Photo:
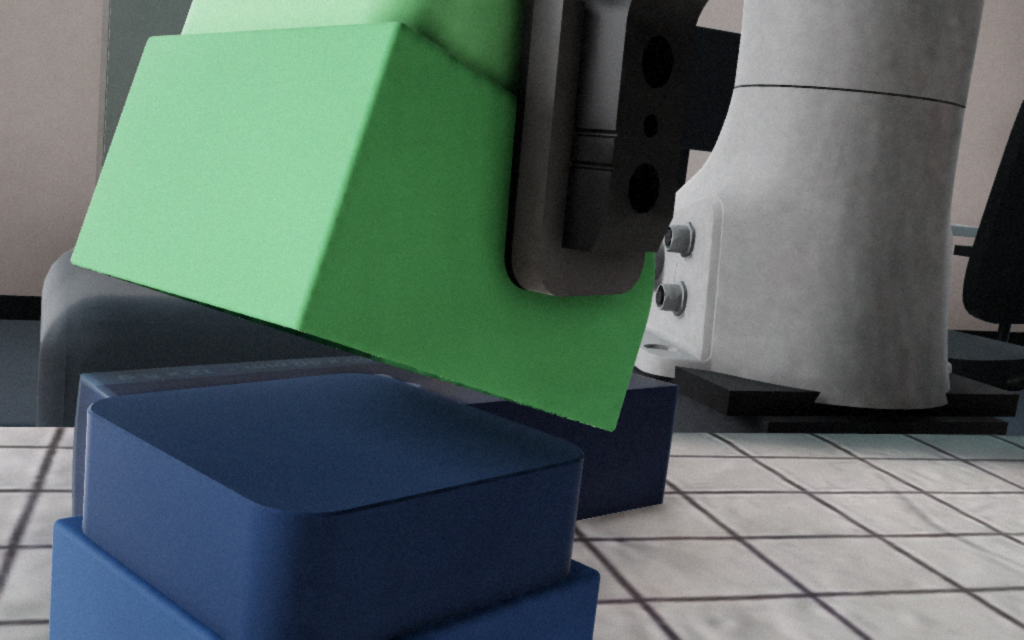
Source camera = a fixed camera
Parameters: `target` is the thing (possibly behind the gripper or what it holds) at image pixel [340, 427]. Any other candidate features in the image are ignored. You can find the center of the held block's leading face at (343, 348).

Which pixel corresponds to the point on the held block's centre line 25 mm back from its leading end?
(393, 195)
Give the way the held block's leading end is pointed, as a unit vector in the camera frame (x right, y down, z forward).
[-0.30, 0.95, -0.08]
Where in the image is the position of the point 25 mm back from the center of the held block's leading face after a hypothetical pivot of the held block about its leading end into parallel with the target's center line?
(357, 185)
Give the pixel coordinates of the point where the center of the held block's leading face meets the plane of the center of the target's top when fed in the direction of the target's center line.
(336, 428)
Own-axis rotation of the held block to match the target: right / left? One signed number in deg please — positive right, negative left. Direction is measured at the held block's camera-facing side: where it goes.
+1
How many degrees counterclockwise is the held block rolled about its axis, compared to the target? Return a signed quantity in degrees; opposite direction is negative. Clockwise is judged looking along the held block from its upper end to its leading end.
-1
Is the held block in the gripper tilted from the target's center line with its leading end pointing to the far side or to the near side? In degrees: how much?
Near side, 12°
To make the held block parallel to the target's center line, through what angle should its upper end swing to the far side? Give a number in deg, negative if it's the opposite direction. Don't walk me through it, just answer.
-12
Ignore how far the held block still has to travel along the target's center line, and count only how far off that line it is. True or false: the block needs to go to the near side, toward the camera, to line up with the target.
False
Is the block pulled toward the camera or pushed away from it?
pulled
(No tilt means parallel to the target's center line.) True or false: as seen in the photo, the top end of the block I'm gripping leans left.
False
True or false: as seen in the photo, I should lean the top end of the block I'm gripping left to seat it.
True
